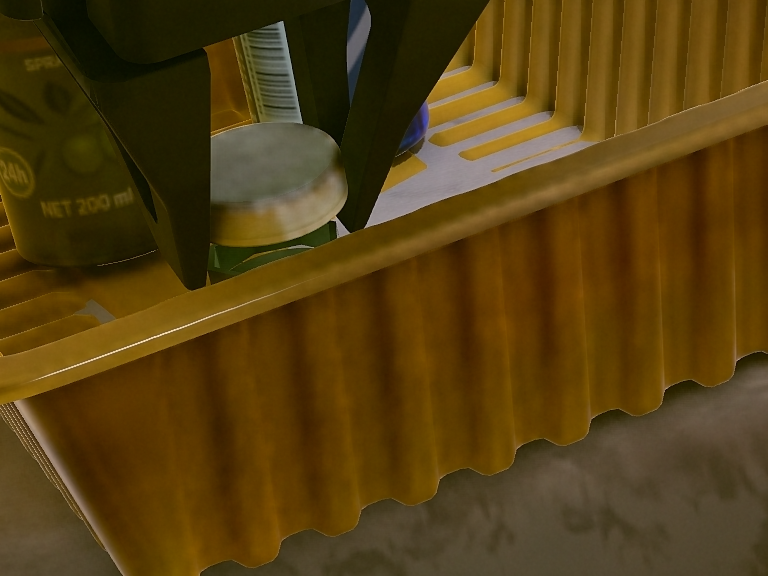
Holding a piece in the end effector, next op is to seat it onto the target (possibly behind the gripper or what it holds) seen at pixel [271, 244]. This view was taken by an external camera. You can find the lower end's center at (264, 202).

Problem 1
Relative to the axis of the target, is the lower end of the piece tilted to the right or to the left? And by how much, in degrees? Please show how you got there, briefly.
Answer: Lower end at (264, 202)
10 mm back along its center line: (255, 157)
If it were straight, that would be at (252, 155)
The difference has a component of 2.4 px to the right
At about 5.29 px/mm, that's 2.4 / 5.29 = 0.5 mm
Its rear end leans asin(0.5 / 10) = 3° that way, so its lower end points to the left
Answer: Left, 3°
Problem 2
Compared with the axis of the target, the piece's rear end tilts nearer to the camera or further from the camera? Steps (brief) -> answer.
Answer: If it were straight, the piece would be seen about 68° from end-on
It's seen about 60° from end-on
Its rear end leans 68 - 60 = 8° nearer to the camera, so its lower end points further from the camera
Answer: Nearer
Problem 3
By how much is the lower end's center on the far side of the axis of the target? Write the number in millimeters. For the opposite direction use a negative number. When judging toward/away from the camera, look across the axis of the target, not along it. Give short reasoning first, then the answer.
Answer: Lower end at (264, 202), target at (271, 244)
Gap along the axis ≈ 9.7 mm
Pushed straight on, it lands at (275, 248)
Its miss has a component of 4.5 px nearer to the camera
Scale that way ≈ 2.0 px/mm
Offset = 4.5 / 2.0 = 2.2 mm
Answer: -2.2
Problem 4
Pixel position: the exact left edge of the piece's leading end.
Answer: (179, 219)
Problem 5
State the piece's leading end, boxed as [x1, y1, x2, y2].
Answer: [180, 159, 348, 248]
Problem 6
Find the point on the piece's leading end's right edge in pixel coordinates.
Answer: (348, 186)
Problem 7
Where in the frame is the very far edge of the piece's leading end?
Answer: (255, 162)
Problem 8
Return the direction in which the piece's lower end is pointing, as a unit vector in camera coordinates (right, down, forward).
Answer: [0.13, 0.84, 0.53]
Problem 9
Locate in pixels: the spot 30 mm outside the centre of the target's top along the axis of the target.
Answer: (237, 101)
